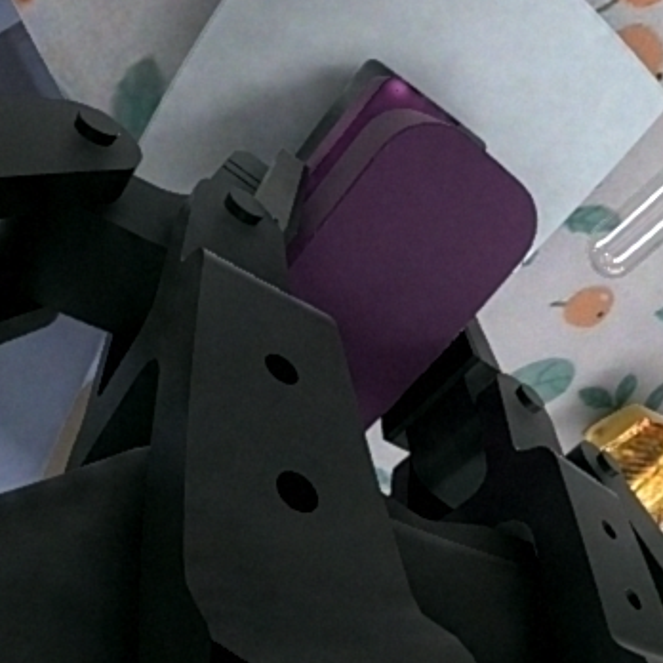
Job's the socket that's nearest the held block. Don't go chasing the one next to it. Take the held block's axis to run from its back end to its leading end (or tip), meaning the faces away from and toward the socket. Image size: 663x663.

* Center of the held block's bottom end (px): [345, 231]
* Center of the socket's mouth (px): [345, 210]

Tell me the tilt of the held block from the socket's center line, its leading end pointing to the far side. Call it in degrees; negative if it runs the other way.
11

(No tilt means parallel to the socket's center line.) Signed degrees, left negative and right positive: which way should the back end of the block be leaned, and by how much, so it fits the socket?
-4°

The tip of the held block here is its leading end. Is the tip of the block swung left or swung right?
It's swung left.
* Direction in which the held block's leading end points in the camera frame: [-0.13, -0.31, 0.94]

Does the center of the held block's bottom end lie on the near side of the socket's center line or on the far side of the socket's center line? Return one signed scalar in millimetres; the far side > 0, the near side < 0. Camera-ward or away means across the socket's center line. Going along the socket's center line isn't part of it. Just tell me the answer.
0.5
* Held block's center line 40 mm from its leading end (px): [364, 316]
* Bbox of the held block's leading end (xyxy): [207, 71, 489, 366]
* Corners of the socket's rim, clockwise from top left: [370, 54], [490, 146], [327, 329], [215, 268]
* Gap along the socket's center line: 9.3 mm
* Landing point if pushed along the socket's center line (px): [344, 212]

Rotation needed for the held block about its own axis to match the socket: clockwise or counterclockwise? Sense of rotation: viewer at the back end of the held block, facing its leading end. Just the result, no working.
Counterclockwise

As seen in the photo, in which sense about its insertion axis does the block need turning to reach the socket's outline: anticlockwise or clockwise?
anticlockwise
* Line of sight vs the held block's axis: 19 degrees
